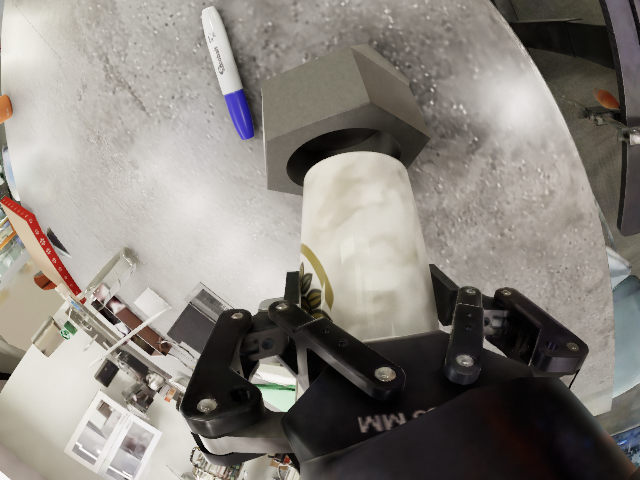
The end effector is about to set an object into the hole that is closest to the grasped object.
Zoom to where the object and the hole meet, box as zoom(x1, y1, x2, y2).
zoom(210, 60, 510, 360)
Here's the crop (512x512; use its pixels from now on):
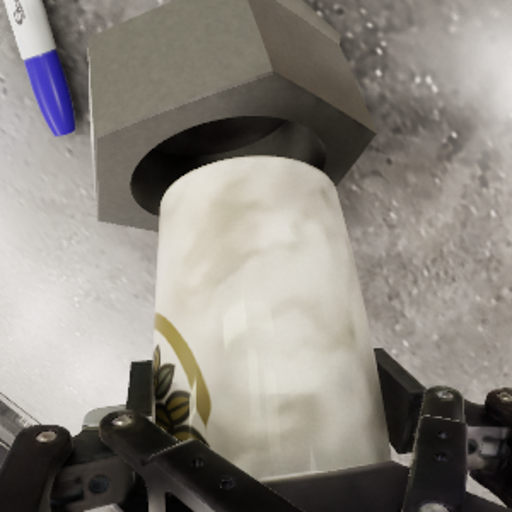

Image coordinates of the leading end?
x=248, y=199

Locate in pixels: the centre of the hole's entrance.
x=229, y=177

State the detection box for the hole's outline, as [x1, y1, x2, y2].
[130, 115, 325, 222]

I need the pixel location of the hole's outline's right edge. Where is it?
x=326, y=158

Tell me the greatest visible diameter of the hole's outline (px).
199 px

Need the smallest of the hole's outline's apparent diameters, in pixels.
101 px

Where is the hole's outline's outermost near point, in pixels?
x=215, y=120

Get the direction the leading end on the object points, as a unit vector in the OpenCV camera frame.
[-0.05, -0.96, 0.26]

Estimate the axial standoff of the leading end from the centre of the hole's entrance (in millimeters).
11 mm

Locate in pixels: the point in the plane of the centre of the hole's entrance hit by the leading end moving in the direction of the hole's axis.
x=242, y=174

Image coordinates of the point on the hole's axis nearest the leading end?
x=235, y=202

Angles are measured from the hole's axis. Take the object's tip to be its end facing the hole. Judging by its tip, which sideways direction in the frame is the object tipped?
Right

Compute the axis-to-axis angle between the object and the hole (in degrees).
5.9°
